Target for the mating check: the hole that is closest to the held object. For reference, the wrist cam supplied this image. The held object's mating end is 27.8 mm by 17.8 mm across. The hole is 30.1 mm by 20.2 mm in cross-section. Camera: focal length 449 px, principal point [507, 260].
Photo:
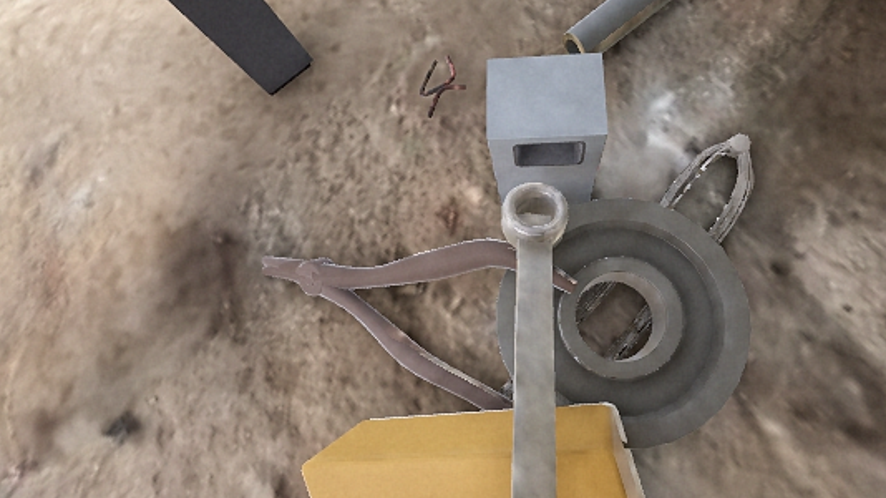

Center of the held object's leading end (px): [533, 191]
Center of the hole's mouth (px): [549, 154]
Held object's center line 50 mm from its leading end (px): [535, 295]
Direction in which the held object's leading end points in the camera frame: [0.01, -0.88, 0.47]
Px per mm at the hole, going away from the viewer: 1.1
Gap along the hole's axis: 20.3 mm
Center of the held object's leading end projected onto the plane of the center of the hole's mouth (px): [532, 150]
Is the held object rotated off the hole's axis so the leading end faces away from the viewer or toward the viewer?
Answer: Away
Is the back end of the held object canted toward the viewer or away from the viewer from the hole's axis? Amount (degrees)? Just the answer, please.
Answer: Toward, 13°
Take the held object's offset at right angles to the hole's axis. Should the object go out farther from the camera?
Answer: Yes
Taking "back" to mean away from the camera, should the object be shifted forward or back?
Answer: back
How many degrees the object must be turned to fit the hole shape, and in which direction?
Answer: 7° counterclockwise
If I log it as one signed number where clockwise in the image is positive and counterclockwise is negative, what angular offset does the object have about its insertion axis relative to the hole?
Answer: 7°
